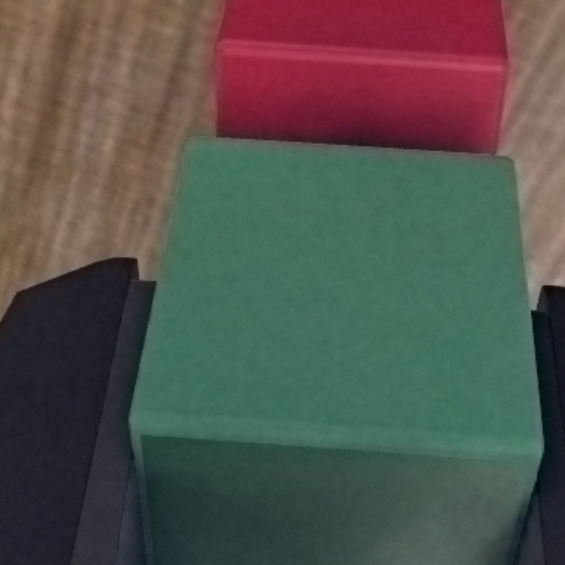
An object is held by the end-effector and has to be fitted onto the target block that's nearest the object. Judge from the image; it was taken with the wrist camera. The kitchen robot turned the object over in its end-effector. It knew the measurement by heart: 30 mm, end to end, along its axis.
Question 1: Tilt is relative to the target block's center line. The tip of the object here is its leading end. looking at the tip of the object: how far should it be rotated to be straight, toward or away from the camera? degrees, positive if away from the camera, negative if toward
+5°
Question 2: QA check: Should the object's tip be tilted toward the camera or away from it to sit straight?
The tip should be tilted 5° away from the camera.
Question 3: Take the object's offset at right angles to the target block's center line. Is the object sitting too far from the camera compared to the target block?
Yes
